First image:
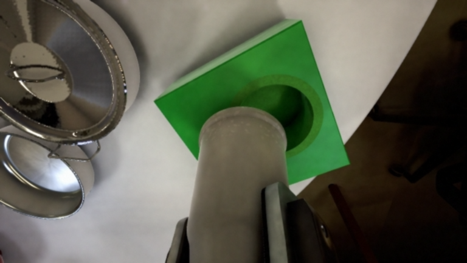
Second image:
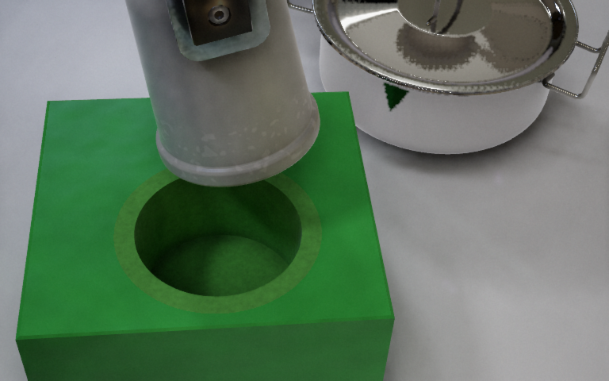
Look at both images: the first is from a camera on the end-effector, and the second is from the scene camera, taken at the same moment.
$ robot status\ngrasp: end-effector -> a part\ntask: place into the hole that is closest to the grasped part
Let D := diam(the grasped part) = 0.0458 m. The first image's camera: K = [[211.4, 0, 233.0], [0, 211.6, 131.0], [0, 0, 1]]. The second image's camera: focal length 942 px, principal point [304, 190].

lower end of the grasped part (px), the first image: [242, 140]
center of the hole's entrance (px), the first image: [274, 122]
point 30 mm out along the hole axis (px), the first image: [282, 149]
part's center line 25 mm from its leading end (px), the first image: [241, 179]
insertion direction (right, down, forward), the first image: [0.04, -0.48, 0.88]
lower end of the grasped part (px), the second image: [239, 135]
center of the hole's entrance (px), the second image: [218, 229]
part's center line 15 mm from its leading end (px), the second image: [228, 91]
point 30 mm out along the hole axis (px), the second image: [216, 152]
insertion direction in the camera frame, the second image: [-0.04, 0.69, 0.72]
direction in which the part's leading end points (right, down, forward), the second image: [0.15, 0.75, 0.64]
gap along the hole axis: 19 mm
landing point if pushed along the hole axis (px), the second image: [240, 182]
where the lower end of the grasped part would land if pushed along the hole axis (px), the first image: [242, 124]
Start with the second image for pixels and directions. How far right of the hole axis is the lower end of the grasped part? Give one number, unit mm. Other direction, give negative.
6
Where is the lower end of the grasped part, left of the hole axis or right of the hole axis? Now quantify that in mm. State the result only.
6 mm right
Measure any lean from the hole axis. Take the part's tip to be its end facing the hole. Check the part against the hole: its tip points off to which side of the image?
Right
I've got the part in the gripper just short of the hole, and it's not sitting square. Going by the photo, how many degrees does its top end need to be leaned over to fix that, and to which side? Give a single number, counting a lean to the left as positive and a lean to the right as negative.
-11°
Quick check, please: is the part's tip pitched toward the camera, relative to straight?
Yes
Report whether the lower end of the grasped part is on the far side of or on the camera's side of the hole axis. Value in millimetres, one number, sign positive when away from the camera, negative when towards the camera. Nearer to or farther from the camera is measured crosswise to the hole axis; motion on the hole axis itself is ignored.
18
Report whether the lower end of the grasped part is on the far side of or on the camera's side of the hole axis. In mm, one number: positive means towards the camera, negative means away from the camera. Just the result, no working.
-18
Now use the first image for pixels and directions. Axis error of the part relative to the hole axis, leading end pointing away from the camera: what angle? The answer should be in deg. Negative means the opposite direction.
-12
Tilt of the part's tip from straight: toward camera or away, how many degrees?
Toward, 12°
